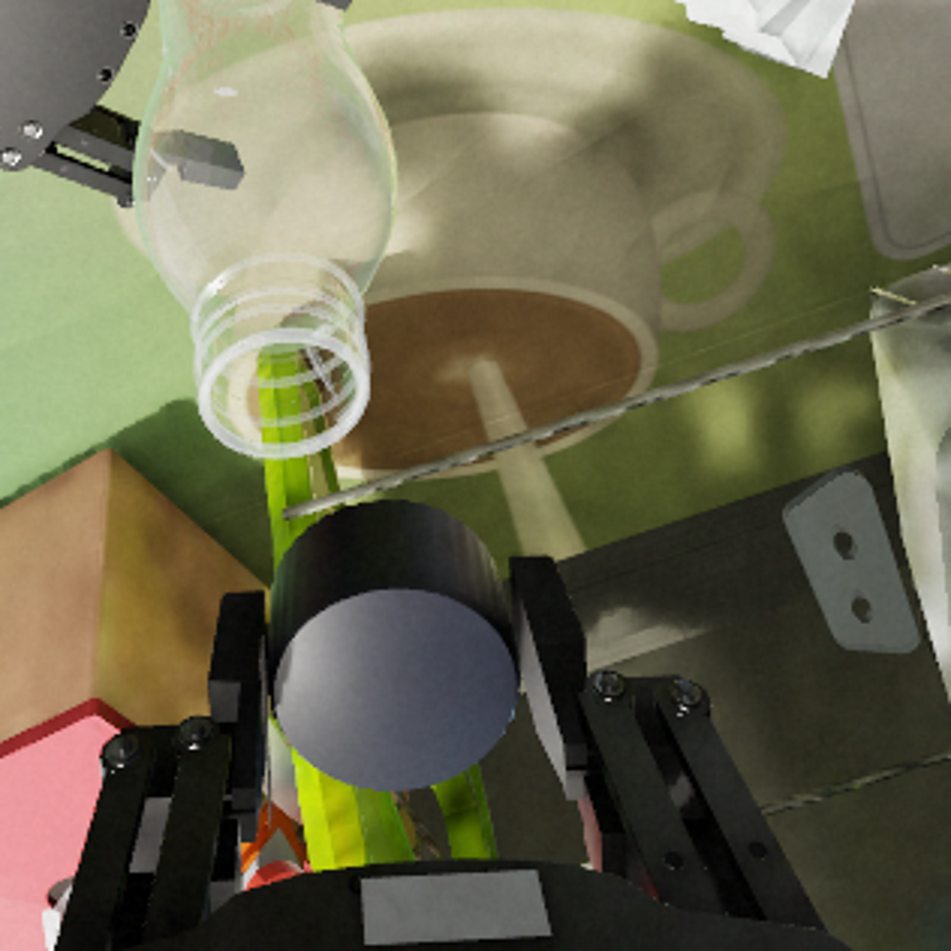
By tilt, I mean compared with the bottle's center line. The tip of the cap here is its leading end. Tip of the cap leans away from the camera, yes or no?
Yes
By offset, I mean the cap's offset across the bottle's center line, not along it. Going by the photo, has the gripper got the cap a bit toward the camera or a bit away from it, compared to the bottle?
A bit away from the camera, 16.5 mm.
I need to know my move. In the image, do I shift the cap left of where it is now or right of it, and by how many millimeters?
Left of it, 13.3 mm
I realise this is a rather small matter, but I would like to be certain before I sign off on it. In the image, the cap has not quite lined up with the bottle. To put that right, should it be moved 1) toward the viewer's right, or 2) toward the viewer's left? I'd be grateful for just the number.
2
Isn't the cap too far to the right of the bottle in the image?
Yes
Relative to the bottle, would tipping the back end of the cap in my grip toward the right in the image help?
Yes
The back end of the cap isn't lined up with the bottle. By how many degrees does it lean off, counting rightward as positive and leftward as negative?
-3°
